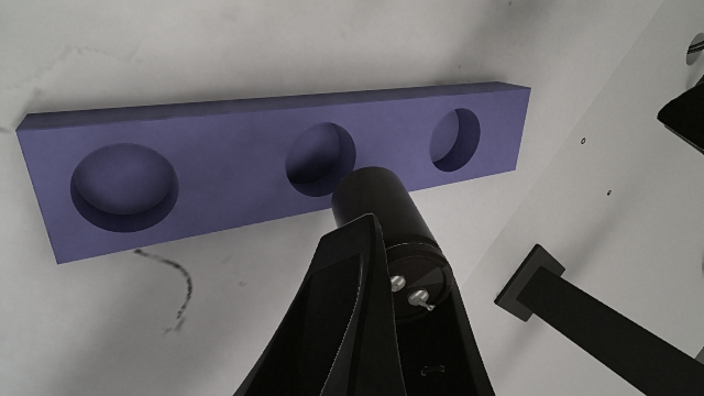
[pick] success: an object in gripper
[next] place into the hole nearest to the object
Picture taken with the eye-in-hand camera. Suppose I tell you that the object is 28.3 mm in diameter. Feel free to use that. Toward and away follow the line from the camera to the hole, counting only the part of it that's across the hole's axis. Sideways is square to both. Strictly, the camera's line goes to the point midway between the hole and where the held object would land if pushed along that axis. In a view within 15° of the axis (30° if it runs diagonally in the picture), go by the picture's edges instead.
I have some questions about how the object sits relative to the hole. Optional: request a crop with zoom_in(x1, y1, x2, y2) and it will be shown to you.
zoom_in(250, 0, 630, 380)
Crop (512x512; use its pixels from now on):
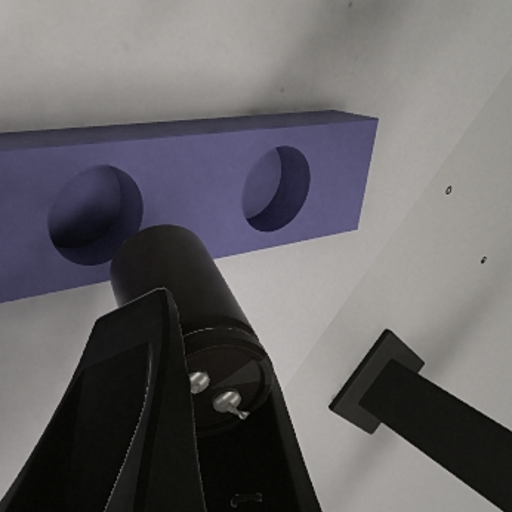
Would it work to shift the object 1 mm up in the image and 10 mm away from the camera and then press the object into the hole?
No. That move goes the wrong way. Swing the object's rear end 18° up in the image and 7° away from the camera, pivoting on its leading end. Move the object 1 mm up in the image and 10 mm towards the camera. Then slide it straight in.
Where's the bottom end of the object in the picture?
(158, 266)
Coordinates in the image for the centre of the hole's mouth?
(97, 216)
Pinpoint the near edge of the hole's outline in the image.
(58, 188)
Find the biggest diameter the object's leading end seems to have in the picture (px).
101 px
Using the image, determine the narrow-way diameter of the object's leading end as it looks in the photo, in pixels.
82 px
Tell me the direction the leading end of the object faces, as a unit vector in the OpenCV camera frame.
[-0.20, -0.54, 0.82]
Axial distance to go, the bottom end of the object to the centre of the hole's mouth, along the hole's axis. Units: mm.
27 mm
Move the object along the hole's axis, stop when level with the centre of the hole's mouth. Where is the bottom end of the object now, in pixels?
(116, 235)
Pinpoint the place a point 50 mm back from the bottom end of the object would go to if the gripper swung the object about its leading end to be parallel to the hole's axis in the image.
(278, 353)
